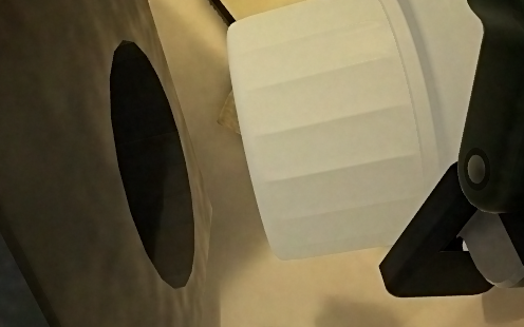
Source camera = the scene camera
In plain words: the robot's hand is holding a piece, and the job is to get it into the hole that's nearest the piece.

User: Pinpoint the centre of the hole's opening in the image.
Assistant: (159, 163)
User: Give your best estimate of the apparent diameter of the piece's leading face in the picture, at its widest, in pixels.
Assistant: 241 px
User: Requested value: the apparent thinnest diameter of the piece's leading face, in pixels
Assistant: 18 px
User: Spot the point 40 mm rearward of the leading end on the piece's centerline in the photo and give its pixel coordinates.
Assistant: (423, 106)
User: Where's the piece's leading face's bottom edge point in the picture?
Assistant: (277, 258)
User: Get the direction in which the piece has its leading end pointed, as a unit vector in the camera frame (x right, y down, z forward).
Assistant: [-0.96, 0.20, 0.18]
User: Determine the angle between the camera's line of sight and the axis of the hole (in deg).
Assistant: 75°
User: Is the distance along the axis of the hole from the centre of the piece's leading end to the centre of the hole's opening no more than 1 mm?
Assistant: no
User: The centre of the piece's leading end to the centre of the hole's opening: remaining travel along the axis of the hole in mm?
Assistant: 23 mm
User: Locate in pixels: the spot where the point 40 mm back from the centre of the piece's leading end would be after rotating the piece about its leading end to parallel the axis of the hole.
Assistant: (423, 106)
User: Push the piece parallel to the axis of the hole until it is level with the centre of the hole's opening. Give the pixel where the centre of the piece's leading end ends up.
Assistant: (164, 163)
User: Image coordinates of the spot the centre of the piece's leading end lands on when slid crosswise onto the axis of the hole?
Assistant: (251, 143)
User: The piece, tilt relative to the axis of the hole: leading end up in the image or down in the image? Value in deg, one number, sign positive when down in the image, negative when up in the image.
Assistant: 0
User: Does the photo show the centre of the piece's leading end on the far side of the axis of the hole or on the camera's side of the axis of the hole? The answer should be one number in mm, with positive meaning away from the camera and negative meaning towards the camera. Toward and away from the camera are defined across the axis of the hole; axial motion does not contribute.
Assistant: 5
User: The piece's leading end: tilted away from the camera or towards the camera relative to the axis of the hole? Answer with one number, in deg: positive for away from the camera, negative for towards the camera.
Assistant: -1
